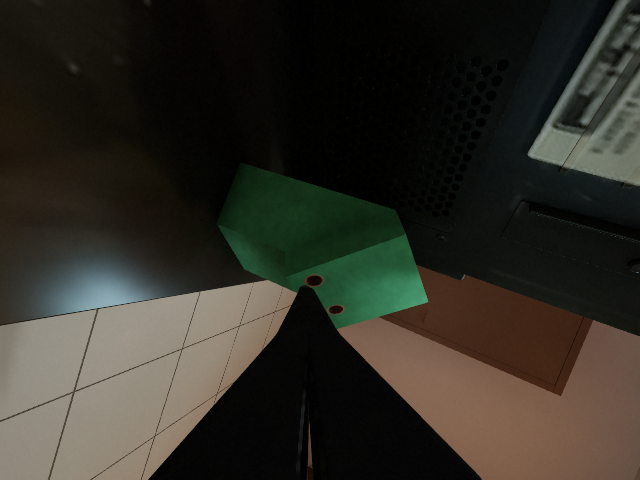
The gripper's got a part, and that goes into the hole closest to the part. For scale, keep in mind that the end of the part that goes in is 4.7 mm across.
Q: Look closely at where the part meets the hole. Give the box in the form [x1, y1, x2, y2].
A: [250, 230, 350, 330]
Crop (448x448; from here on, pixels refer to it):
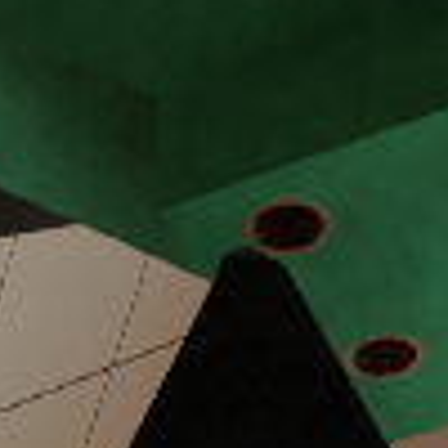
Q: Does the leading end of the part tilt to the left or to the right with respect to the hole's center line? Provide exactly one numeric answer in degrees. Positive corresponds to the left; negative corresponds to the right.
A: 0
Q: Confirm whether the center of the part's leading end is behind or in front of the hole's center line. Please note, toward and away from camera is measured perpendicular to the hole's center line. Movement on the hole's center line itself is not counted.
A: Behind
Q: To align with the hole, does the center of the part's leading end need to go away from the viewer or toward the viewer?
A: Toward
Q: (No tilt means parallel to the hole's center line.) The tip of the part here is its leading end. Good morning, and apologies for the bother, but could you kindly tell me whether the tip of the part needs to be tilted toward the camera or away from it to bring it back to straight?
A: Toward
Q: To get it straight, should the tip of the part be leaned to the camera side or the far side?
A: Lean it 19° to the camera side.
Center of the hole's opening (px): (287, 227)
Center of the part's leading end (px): (245, 266)
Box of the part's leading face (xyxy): [218, 243, 272, 289]
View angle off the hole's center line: 51°
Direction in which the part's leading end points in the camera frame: [-0.05, -0.40, 0.91]
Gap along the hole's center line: 2.6 mm
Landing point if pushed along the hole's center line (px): (244, 243)
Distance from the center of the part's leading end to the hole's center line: 4.3 mm
